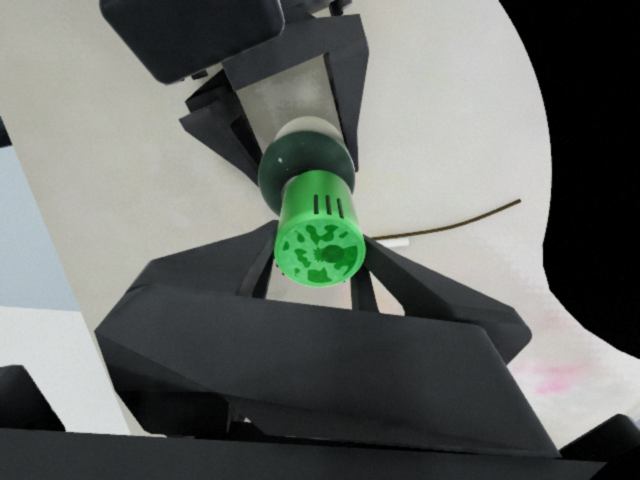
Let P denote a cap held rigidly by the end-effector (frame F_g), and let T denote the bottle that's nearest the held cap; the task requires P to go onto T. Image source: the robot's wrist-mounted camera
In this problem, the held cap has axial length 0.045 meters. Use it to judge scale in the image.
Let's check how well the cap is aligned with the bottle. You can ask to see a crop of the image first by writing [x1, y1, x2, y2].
[260, 140, 410, 290]
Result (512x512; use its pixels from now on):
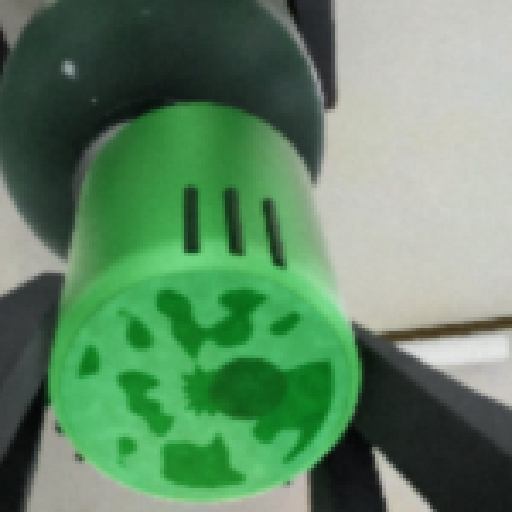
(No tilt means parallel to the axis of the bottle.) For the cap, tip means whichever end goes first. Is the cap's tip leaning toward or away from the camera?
It's leaning toward the camera.
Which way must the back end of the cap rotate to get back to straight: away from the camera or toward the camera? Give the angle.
Toward the camera, 5°
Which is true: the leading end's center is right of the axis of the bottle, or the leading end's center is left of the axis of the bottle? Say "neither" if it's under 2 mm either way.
Right
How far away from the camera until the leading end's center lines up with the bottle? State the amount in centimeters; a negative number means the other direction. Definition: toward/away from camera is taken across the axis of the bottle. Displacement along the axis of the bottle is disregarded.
-0.13
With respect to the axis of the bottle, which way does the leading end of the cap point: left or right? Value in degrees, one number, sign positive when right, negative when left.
-1
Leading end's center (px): [197, 215]
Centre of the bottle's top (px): [154, 198]
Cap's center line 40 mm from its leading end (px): [204, 368]
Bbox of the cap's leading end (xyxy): [78, 102, 313, 313]
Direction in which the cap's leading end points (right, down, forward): [-0.03, -0.57, 0.82]
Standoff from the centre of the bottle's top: 0.26 cm
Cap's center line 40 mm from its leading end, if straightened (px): [197, 343]
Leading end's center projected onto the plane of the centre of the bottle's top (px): [197, 209]
